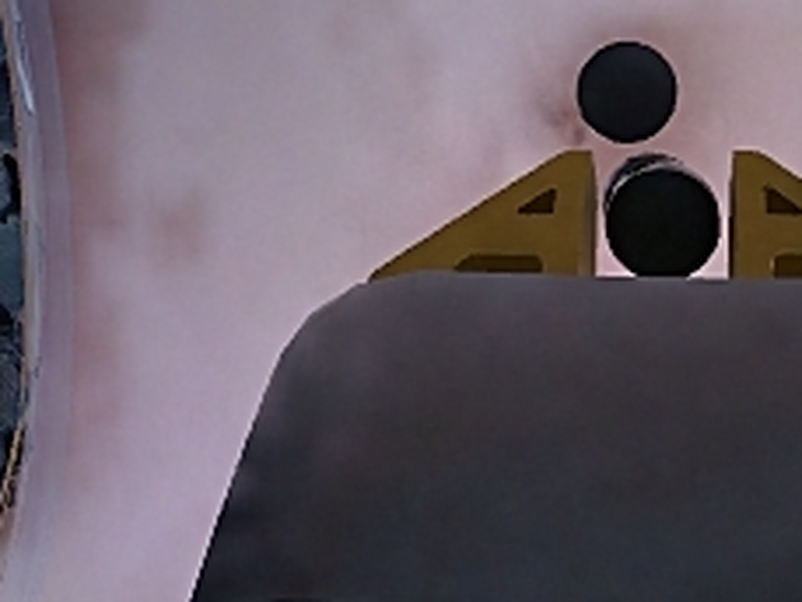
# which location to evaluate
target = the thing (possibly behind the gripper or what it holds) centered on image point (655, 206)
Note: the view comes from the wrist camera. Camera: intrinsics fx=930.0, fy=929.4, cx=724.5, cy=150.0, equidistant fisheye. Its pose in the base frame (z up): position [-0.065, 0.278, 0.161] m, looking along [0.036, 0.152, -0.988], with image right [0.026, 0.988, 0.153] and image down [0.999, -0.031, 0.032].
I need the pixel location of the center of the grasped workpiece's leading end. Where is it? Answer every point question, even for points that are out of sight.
(661, 212)

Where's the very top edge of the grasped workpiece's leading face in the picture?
(661, 158)

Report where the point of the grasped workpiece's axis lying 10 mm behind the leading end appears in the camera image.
(663, 226)

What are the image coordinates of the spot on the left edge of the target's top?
(603, 206)

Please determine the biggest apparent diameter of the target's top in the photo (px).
102

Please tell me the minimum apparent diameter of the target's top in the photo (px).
101

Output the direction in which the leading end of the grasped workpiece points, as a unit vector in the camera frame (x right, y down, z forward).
[-0.08, -0.13, 0.99]

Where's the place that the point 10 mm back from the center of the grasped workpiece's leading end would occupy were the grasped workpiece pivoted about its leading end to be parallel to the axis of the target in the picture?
(668, 219)

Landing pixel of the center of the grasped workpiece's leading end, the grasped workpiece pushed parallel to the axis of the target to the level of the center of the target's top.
(657, 207)

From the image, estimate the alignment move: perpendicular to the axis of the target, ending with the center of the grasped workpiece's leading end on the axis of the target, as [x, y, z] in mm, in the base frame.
[-0.2, -0.3, 0.0]

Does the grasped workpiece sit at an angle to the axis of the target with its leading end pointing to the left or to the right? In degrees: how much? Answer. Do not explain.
4.0° right

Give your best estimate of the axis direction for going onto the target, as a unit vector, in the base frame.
[0.00, 0.00, -1.00]

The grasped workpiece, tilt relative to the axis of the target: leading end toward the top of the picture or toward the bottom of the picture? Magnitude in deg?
5.5° up

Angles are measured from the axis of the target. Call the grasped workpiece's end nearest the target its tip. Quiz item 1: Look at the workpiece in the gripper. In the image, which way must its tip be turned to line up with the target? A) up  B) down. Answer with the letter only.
B

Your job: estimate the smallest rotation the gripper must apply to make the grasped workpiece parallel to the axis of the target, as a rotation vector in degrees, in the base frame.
[-4, -5, 0]
